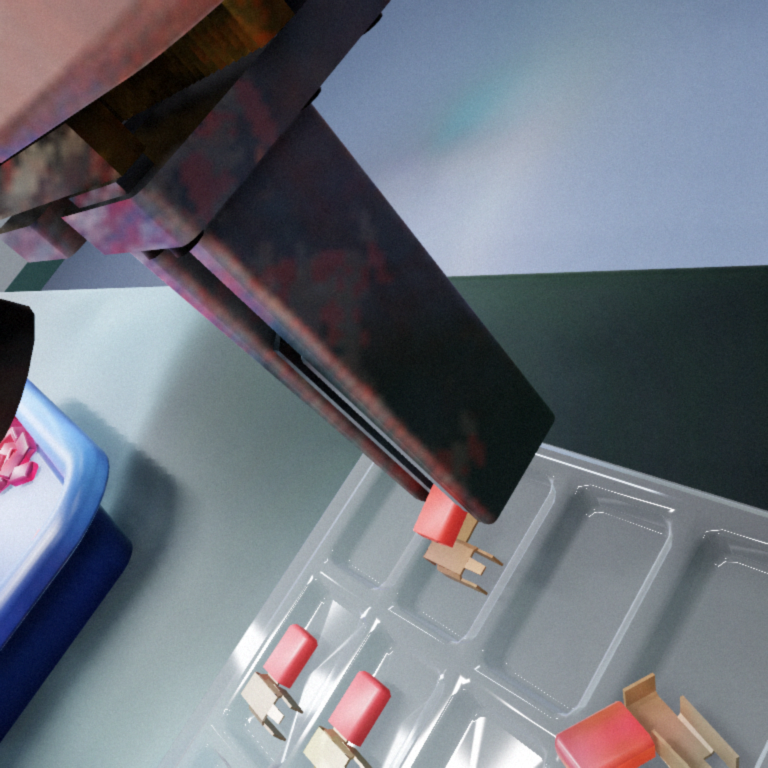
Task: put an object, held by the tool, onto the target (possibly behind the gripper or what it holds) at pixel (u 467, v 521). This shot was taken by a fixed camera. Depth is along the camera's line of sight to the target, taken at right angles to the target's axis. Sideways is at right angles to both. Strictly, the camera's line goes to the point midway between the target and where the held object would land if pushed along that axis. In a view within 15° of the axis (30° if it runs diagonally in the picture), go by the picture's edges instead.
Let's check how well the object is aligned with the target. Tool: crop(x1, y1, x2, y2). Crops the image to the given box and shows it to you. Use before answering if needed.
crop(400, 440, 590, 630)
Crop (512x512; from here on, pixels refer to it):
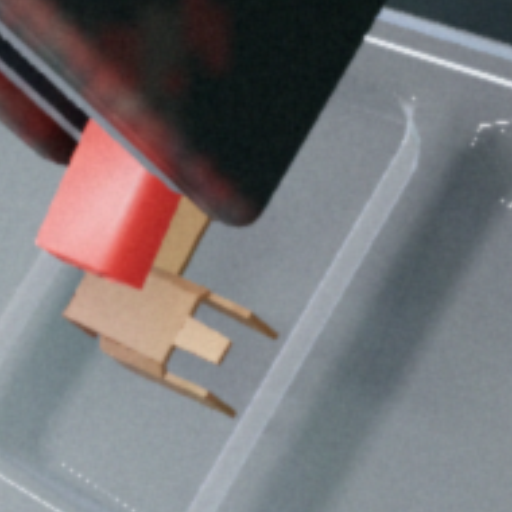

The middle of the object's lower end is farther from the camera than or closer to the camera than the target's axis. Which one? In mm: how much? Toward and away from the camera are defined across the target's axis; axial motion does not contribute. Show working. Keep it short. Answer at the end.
Leading end at (143, 201), target at (181, 220)
Gap along the axis ≈ 13.7 mm
Pushed straight on, it lands at (259, 295)
Its miss has a component of 108.2 px closer to the camera
Scale that way ≈ 10.36 px/mm
Offset = 108.2 / 10.36 = 10.4 mm
Final answer: Closer, 10.4 mm

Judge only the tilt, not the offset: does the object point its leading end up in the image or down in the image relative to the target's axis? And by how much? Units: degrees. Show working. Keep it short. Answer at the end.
Leading end at (143, 201)
10 mm back along its center line: (40, 144)
If it were straight, that would be at (51, 126)
The difference has a component of 20.1 px down in the image
At about 16.14 px/mm, that's 20.1 / 16.14 = 1.2 mm
Its back end leans asin(1.2 / 10) = 7° that way, so its leading end points up in the image
Final answer: Up, 7°

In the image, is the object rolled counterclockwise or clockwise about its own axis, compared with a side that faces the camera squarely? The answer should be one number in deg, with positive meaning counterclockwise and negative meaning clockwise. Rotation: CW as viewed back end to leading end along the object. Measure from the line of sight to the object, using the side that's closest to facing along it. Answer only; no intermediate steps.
7
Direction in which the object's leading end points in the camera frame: [0.69, 0.45, 0.56]
